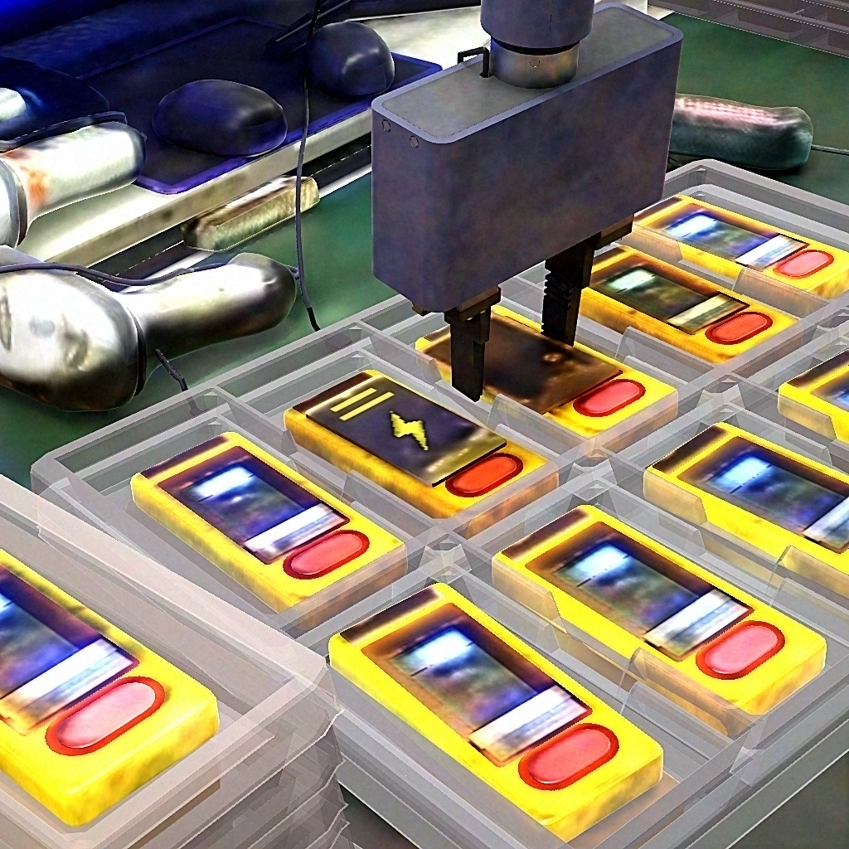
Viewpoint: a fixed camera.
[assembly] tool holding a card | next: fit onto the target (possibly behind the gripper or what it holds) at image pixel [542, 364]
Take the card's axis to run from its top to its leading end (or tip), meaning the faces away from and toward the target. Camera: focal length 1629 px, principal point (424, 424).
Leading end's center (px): (515, 363)
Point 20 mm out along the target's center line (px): (542, 328)
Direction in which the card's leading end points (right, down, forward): [0.07, 0.85, 0.53]
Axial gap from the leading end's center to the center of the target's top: 5.3 mm
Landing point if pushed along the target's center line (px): (515, 372)
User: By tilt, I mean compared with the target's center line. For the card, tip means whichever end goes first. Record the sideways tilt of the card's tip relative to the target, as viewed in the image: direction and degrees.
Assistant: Right, 2°
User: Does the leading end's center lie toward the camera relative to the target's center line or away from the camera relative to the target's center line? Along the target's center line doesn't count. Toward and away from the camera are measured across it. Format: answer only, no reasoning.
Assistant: Toward
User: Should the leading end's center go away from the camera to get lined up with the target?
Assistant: Yes
